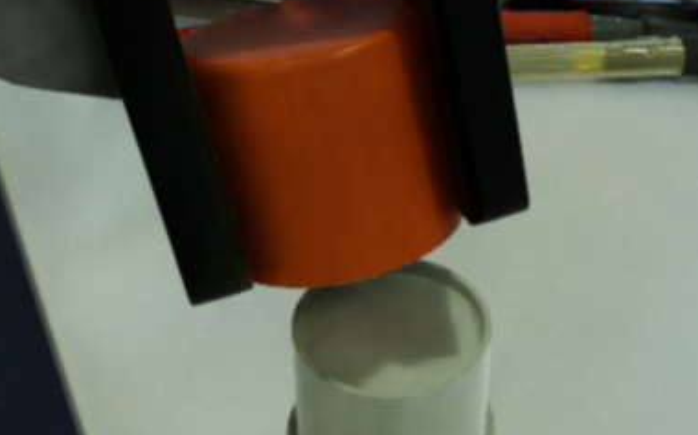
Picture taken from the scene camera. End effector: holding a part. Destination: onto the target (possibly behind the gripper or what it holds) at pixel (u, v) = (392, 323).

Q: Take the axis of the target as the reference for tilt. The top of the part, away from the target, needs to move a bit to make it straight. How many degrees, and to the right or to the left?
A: 11° to the right

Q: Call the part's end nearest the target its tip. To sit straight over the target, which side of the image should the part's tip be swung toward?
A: Left

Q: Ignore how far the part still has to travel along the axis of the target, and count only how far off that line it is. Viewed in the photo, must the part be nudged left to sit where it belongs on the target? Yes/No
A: No

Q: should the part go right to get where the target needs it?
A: yes

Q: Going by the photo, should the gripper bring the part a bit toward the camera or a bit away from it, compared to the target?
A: A bit toward the camera, 4.0 mm.

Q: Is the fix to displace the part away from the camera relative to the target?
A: No

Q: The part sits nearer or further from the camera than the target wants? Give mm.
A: Further, 4.0 mm.

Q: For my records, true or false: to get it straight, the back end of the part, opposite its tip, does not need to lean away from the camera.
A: True

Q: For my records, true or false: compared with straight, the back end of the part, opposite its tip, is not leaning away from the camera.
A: False

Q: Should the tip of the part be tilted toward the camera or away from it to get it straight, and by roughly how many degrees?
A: Away from the camera, 18°
